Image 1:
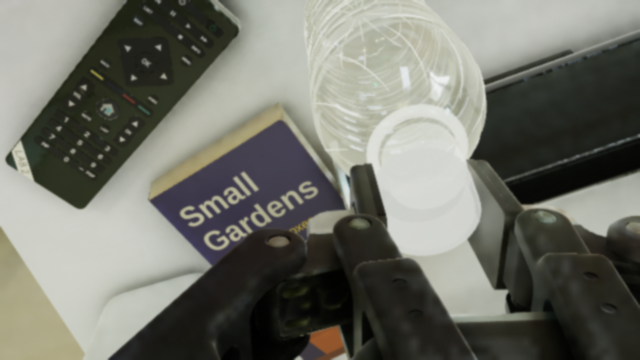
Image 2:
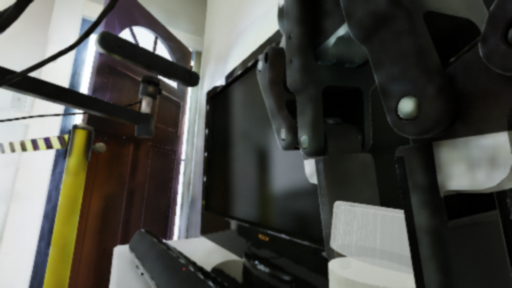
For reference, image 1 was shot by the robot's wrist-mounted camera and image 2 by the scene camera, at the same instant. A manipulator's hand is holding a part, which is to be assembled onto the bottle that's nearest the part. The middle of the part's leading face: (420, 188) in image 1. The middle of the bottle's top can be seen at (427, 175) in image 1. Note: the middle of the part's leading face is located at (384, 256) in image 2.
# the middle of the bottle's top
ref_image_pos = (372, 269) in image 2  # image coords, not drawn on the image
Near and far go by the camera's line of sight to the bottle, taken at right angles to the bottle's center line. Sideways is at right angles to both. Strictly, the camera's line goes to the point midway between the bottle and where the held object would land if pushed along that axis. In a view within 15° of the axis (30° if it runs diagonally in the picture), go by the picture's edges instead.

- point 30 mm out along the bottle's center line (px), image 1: (453, 236)
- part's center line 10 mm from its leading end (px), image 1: (426, 211)
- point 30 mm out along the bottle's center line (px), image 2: (364, 164)
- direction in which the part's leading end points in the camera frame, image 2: [-0.14, 0.97, -0.19]
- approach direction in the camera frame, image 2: [-0.02, 0.98, -0.18]
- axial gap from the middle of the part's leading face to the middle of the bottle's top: 3.9 mm
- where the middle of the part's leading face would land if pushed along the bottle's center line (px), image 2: (385, 271)
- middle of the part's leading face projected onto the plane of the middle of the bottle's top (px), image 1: (417, 182)
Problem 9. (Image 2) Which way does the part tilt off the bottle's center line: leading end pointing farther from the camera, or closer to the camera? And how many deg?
3° closer
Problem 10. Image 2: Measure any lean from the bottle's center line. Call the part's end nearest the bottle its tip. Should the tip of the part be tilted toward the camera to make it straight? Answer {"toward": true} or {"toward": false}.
{"toward": false}
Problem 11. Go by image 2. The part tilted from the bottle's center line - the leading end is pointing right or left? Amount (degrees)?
6° left
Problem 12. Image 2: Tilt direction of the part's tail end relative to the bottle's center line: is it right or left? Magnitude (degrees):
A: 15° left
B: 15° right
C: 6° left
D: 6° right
D
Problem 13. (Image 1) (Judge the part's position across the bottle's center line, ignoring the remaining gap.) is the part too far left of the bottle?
yes
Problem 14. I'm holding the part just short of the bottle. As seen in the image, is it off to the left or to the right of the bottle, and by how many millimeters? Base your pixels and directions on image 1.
To the left, 3.2 mm
